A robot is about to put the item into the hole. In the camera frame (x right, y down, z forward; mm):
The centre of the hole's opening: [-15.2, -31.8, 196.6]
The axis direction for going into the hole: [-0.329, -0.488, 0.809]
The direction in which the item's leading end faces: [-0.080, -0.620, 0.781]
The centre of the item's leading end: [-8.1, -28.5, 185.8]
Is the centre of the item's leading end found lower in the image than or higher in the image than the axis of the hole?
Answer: higher
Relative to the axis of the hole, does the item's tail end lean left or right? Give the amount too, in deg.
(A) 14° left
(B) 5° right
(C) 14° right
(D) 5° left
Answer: A
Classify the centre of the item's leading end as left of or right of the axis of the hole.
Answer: right
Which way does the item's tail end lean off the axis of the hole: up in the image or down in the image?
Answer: down
